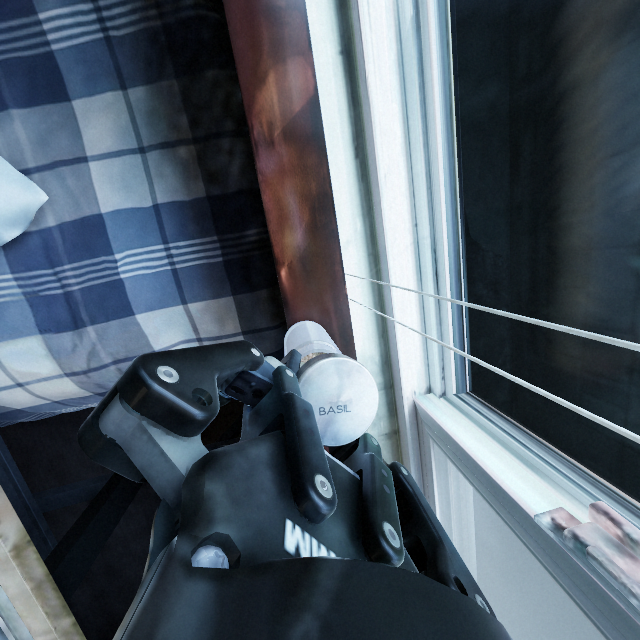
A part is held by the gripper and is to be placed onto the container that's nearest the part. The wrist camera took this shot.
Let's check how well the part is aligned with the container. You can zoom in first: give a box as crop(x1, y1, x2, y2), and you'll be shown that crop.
crop(250, 320, 400, 470)
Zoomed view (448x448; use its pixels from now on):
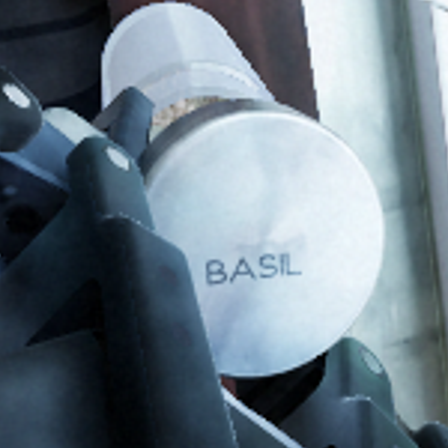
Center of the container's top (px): (204, 170)
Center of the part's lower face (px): (239, 221)
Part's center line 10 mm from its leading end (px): (254, 239)
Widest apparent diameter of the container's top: 177 px
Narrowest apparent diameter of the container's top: 162 px
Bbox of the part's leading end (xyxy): [115, 98, 355, 344]
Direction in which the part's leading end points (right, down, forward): [-0.21, -0.02, 0.98]
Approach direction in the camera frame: [-0.14, -0.19, 0.97]
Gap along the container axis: 32 mm
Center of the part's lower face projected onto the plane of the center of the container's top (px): (213, 153)
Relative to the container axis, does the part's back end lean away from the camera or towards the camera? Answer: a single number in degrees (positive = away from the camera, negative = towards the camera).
-8
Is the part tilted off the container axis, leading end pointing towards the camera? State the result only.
No
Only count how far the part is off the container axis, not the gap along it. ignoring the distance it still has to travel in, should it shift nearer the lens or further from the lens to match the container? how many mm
further from the lens, 3 mm
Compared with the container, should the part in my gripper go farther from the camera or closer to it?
It should go farther from the camera.
